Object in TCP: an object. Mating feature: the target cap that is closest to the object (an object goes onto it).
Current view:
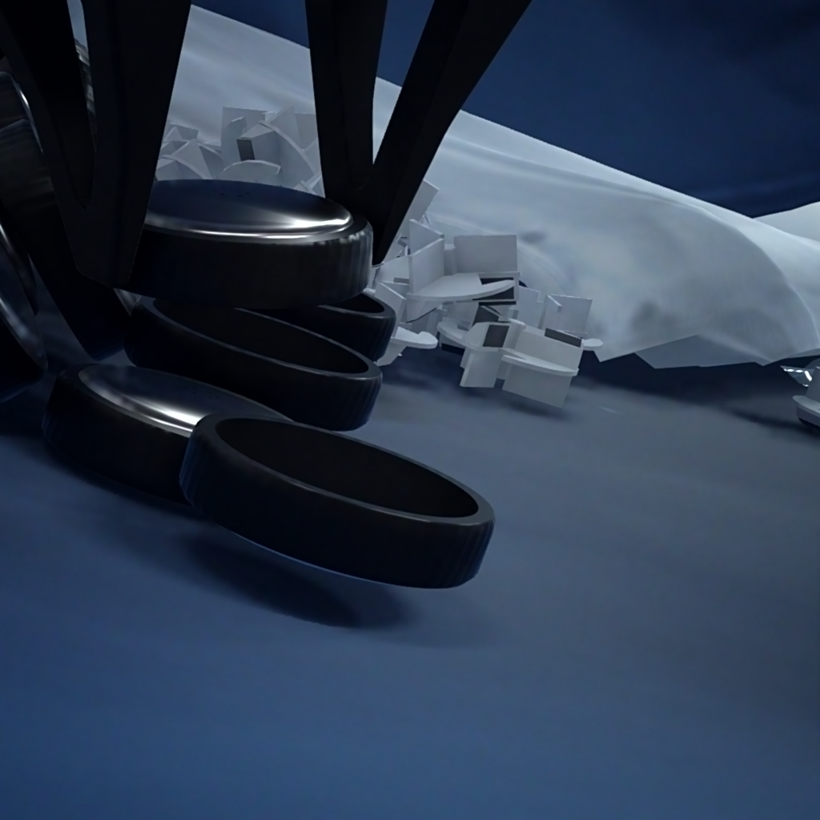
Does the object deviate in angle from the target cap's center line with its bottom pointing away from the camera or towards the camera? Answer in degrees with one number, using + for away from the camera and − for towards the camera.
6
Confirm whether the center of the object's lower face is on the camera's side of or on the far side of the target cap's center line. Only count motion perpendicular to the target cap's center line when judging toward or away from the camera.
far side
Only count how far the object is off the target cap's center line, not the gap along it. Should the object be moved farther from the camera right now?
No
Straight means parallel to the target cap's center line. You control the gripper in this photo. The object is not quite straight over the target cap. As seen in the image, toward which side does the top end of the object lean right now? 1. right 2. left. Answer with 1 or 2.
2
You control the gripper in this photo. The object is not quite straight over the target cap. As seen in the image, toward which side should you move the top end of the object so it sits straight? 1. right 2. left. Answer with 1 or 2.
1
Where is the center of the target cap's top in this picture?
(201, 392)
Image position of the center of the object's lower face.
(225, 273)
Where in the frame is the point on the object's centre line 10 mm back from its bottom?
(229, 223)
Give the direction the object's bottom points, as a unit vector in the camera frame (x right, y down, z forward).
[-0.09, 0.96, 0.28]
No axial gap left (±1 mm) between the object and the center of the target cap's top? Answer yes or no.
no
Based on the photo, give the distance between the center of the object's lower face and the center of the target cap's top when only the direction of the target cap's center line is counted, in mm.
24
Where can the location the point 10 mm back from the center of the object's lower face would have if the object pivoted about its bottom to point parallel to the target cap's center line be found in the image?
(240, 225)
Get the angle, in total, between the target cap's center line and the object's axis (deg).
14
